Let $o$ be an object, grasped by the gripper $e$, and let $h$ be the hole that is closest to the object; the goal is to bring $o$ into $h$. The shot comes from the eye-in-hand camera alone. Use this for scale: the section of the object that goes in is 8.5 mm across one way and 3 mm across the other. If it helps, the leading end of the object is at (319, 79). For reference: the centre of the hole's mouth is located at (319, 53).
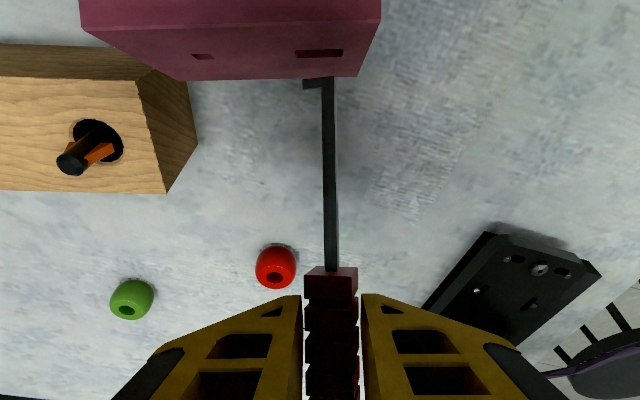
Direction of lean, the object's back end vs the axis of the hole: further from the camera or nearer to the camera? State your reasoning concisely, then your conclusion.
If it were straight, the object would be seen about 77° from end-on
It's seen about 71° from end-on
Its back end leans 77 - 71 = 6° nearer to the camera, so its leading end points further from the camera
Answer: Nearer
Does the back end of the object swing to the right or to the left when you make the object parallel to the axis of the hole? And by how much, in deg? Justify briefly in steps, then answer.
Leading end at (319, 79)
50 mm back along its center line: (322, 270)
If it were straight, that would be at (323, 264)
The difference has a component of 1.1 px to the left
At about 3.7 px/mm, that's 1.1 / 3.7 = 0.3 mm
Its back end leans asin(0.3 / 50) = 0° that way
Answer: 0°
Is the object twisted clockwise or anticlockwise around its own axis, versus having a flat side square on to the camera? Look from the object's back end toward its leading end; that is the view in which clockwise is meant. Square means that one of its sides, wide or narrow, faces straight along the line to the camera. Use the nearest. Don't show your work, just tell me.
Anticlockwise
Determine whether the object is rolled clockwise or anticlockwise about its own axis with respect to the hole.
Anticlockwise
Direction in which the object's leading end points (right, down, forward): [-0.02, -1.00, 0.00]
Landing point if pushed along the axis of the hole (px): (318, 53)
